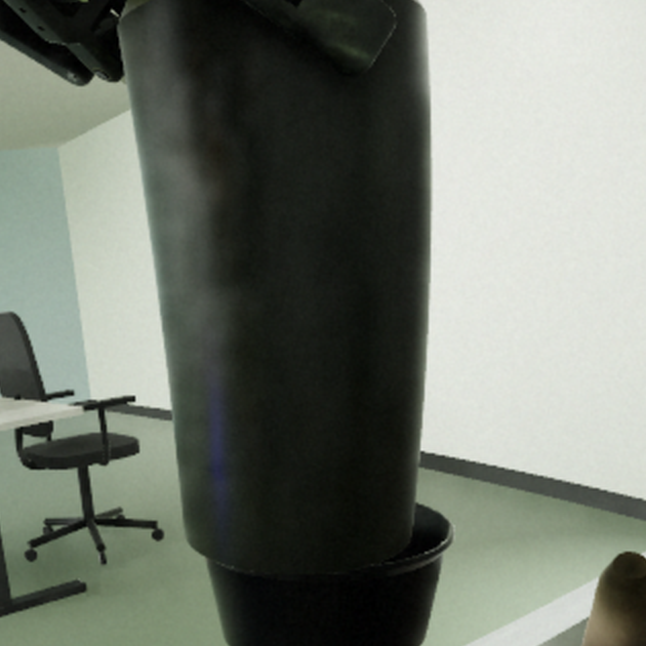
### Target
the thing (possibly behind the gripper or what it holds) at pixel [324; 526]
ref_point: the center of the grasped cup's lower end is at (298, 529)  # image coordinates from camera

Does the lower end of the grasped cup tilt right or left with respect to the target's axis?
left

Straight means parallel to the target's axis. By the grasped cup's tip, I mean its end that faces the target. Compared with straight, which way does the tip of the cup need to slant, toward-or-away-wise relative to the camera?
Toward the camera

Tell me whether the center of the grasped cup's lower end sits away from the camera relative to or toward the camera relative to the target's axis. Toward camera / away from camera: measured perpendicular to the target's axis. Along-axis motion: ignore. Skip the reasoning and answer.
toward

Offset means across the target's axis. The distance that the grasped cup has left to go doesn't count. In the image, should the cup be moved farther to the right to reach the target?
Yes

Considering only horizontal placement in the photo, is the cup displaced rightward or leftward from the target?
It's displaced leftward.

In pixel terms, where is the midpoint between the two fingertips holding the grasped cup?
(328, 112)

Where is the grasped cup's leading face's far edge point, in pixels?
(298, 493)

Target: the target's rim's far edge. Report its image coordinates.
(321, 493)

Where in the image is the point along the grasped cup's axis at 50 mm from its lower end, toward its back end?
(294, 368)

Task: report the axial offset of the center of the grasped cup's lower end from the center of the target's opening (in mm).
3.3 mm

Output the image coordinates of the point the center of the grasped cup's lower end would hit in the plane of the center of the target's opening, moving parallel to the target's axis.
(298, 539)

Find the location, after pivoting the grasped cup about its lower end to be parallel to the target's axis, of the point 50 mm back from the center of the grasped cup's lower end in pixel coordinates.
(288, 367)

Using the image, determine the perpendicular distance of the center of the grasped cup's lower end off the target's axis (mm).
15.6 mm
